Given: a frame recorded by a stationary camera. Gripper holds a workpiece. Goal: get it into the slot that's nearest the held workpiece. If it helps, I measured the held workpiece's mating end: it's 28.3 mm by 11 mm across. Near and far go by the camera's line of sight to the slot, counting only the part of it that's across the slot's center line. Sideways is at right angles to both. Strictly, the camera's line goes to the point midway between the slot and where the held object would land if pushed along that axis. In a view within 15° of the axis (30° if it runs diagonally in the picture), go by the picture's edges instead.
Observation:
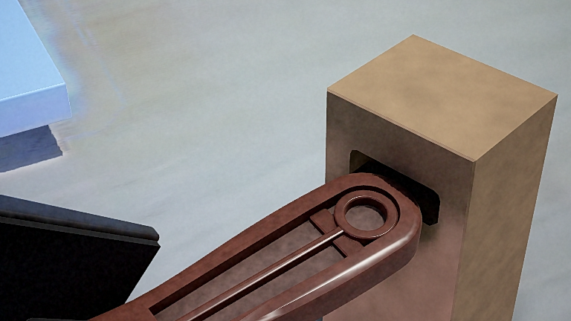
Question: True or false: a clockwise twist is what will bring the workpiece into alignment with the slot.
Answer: False
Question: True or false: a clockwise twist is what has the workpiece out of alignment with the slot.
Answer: True
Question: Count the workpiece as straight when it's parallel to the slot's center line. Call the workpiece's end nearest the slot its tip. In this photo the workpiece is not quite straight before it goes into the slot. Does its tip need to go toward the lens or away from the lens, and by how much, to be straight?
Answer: Away from the lens, 10°
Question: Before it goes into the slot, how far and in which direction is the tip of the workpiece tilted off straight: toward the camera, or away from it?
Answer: 10° toward the camera
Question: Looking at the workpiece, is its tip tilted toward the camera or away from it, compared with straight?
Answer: toward
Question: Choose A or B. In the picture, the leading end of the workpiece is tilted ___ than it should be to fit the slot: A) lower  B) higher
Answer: A
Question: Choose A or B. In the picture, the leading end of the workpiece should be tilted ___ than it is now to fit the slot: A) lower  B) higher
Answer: B
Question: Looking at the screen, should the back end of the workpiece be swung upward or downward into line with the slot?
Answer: downward
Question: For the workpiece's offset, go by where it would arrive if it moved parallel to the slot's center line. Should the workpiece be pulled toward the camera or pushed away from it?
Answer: pushed
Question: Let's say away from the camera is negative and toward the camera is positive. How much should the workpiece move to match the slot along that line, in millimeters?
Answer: -3 mm
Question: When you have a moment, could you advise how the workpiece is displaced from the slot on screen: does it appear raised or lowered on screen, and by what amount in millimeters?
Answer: Lowered, 5 mm
